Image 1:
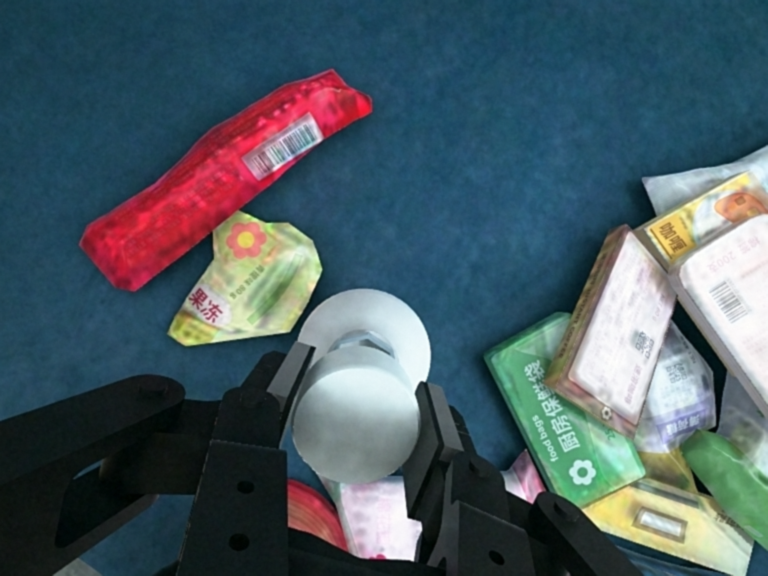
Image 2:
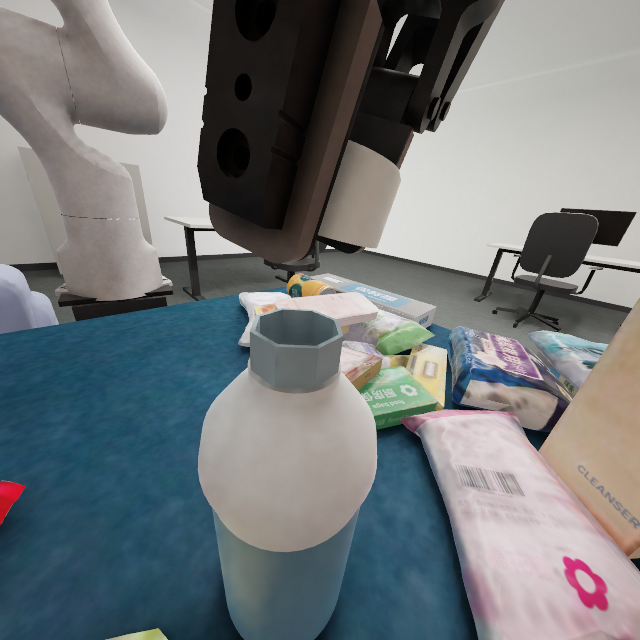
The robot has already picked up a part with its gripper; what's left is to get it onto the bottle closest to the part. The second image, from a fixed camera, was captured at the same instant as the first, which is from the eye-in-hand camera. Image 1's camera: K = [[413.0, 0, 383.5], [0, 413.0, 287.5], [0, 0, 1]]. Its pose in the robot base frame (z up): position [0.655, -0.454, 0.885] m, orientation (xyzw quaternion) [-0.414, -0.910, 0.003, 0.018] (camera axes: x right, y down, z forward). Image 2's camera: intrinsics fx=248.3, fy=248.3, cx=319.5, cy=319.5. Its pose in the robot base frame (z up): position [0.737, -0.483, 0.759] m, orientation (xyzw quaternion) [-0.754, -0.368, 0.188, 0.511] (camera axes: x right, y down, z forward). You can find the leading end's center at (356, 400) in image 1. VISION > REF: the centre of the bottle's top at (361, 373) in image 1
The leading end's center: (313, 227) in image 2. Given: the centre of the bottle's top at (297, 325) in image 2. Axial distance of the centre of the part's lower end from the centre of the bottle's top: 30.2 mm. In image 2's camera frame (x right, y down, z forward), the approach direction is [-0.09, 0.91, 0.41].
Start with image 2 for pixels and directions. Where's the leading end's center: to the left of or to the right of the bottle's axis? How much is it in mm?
2.7 mm right
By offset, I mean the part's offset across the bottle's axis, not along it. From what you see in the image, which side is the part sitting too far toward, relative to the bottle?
The right
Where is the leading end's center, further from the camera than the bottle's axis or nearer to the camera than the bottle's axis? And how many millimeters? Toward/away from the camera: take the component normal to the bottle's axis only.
1.0 mm nearer
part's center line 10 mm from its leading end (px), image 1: (356, 415)
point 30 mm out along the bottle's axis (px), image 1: (358, 391)
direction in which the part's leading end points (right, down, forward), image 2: [-0.28, 0.88, 0.39]
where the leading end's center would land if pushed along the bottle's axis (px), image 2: (306, 327)
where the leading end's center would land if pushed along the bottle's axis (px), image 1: (359, 381)
